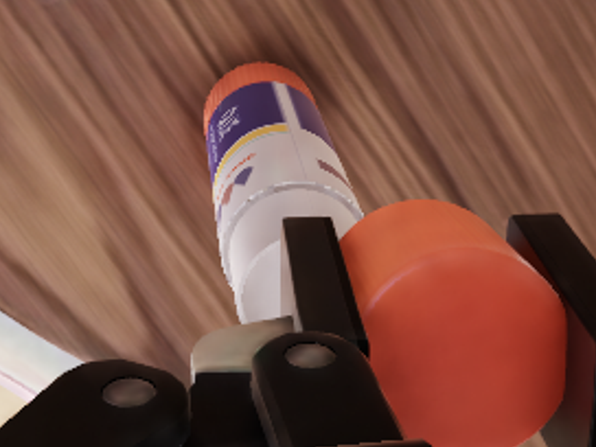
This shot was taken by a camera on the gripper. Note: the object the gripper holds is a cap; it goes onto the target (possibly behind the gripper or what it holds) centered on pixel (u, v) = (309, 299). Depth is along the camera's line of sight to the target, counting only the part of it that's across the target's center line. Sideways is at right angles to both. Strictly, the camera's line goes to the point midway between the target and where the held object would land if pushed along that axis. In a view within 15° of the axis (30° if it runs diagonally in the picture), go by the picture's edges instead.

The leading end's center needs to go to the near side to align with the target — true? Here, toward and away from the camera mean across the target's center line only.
no
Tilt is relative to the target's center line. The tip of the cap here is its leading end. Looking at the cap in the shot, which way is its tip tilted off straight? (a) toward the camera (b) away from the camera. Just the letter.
b
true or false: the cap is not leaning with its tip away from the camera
false
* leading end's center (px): x=417, y=294
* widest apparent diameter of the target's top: 146 px
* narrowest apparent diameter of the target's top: 129 px
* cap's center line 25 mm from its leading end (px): x=462, y=359
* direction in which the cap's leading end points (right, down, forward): [-0.01, -0.19, 0.98]
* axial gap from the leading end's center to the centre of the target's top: 30 mm
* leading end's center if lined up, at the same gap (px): x=334, y=395
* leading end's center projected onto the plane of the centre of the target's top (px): x=379, y=211
